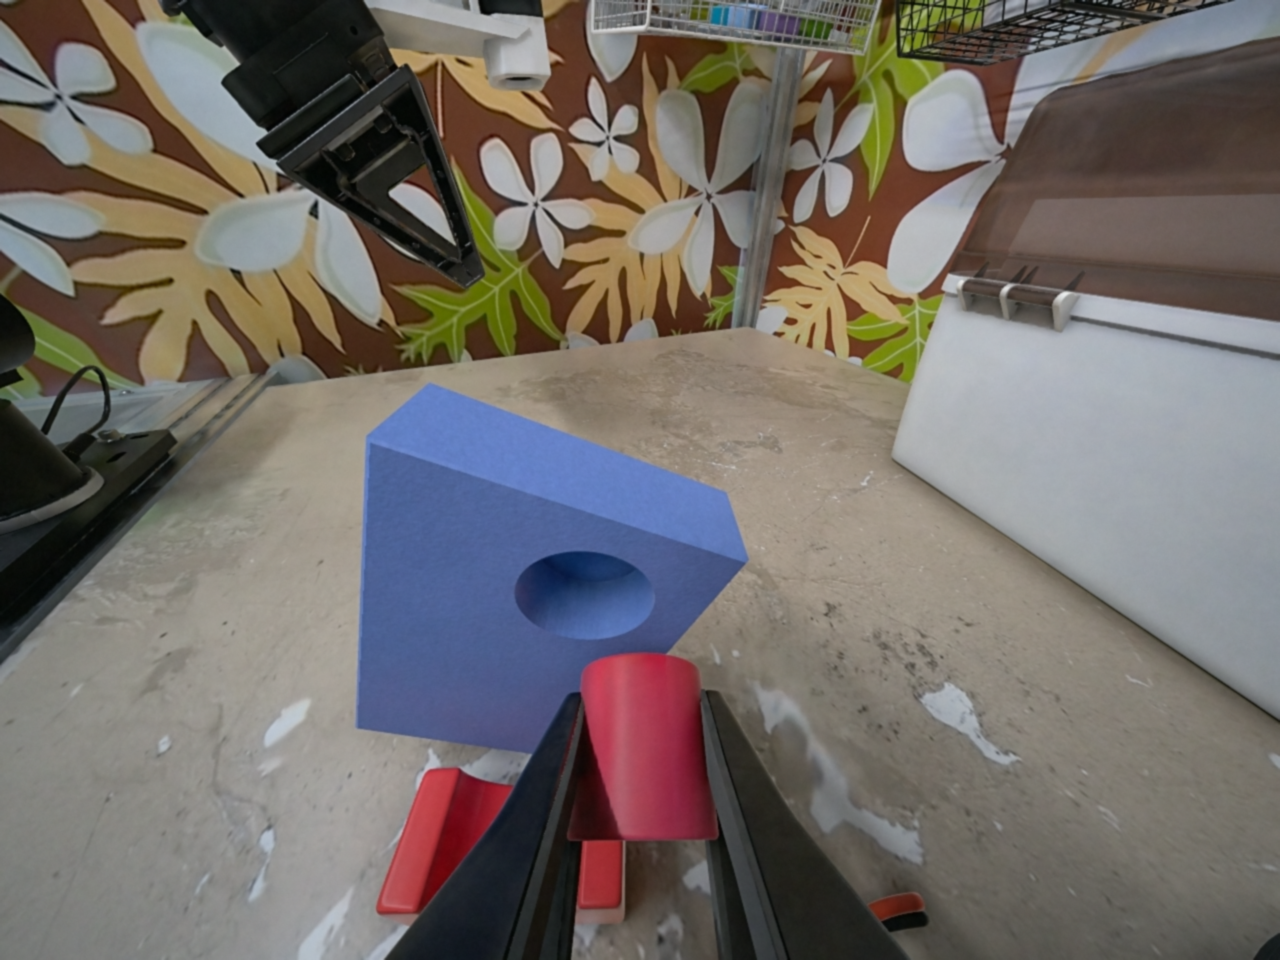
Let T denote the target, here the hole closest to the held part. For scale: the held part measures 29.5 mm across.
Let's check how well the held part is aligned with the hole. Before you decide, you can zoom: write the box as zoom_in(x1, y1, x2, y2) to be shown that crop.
zoom_in(290, 460, 790, 960)
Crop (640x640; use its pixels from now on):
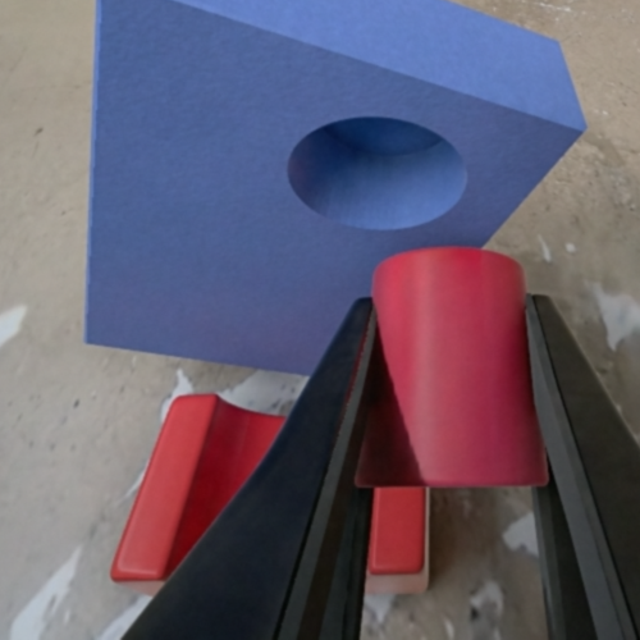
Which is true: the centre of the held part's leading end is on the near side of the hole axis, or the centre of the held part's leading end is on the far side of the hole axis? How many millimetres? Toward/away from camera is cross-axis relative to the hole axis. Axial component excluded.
Far side, 20.9 mm
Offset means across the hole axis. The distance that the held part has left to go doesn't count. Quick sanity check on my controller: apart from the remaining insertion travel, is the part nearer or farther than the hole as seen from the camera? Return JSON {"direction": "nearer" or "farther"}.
{"direction": "farther"}
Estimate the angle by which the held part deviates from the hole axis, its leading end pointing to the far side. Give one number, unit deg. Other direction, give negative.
-10.8
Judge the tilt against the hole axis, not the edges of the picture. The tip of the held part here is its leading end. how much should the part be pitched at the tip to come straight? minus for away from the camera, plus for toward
-10.8°
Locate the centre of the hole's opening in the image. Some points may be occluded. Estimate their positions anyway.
(378, 179)
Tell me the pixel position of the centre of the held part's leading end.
(449, 272)
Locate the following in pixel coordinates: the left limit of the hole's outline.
(287, 176)
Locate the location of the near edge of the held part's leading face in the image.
(455, 244)
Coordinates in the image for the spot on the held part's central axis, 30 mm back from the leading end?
(451, 483)
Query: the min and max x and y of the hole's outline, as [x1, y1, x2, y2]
[287, 116, 466, 229]
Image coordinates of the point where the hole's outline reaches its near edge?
(376, 116)
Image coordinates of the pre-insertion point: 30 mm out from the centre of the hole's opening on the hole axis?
(354, 375)
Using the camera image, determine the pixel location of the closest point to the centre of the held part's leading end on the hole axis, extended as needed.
(374, 206)
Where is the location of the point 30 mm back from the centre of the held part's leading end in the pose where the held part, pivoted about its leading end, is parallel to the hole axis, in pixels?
(453, 478)
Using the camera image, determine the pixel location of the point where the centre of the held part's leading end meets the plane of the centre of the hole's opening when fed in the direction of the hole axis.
(449, 245)
